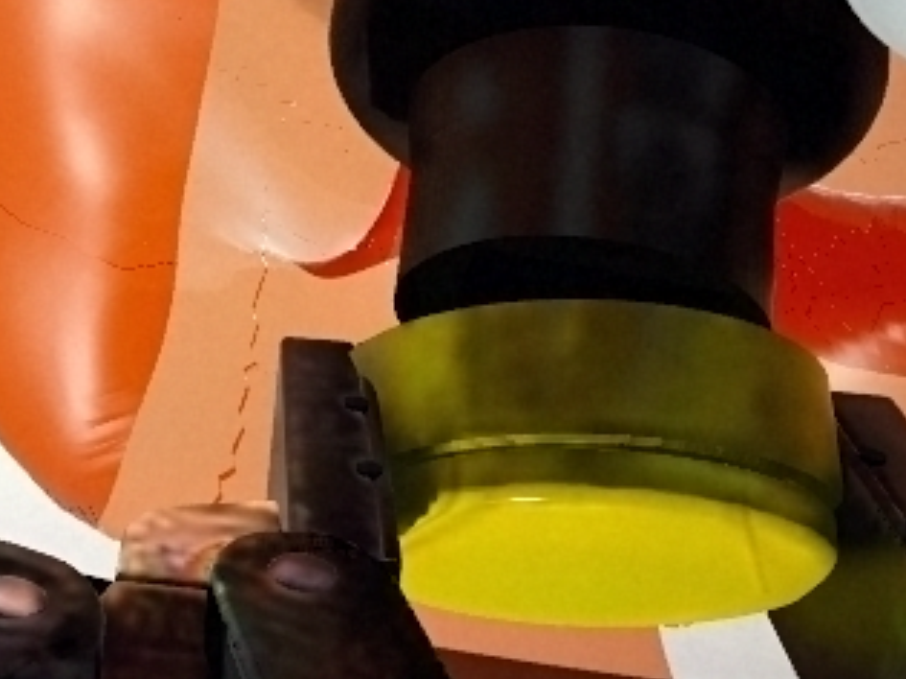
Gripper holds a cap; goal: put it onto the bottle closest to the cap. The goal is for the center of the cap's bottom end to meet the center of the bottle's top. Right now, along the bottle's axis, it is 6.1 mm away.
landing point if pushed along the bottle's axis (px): [580, 324]
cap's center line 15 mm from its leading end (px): [582, 570]
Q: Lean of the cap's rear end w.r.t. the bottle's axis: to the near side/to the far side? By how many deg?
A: far side, 5 deg
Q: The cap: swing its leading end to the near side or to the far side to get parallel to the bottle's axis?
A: far side
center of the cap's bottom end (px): [575, 390]
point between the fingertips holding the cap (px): [563, 471]
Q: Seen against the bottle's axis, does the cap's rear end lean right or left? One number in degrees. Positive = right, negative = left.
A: 6
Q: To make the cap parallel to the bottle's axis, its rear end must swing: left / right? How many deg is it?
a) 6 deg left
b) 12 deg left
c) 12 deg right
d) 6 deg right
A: a
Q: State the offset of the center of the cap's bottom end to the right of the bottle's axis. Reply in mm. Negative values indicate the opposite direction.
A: 0
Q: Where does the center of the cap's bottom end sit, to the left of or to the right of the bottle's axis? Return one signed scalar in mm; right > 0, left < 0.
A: 0
